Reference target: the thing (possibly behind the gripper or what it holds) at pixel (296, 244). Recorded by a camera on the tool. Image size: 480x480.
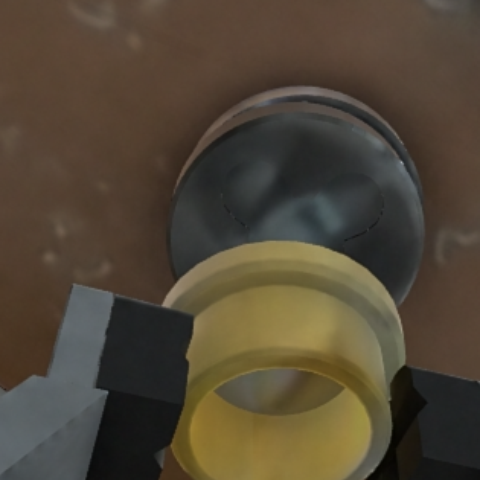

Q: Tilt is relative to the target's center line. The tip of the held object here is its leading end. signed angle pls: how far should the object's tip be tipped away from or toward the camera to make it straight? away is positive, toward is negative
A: +12°
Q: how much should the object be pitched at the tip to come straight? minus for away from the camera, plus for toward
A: -12°
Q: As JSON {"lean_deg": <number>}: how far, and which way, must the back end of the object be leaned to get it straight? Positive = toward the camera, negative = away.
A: {"lean_deg": 12}
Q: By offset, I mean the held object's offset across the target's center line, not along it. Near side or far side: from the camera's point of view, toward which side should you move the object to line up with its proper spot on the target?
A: Far side
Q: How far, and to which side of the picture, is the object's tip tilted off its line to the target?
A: 2° to the right
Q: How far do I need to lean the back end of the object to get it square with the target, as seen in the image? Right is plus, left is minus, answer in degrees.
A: 2°
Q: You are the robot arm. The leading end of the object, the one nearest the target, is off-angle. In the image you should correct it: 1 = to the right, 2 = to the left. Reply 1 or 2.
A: 2
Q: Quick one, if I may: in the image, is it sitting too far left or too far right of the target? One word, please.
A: left
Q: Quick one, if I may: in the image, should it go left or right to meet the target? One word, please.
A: right
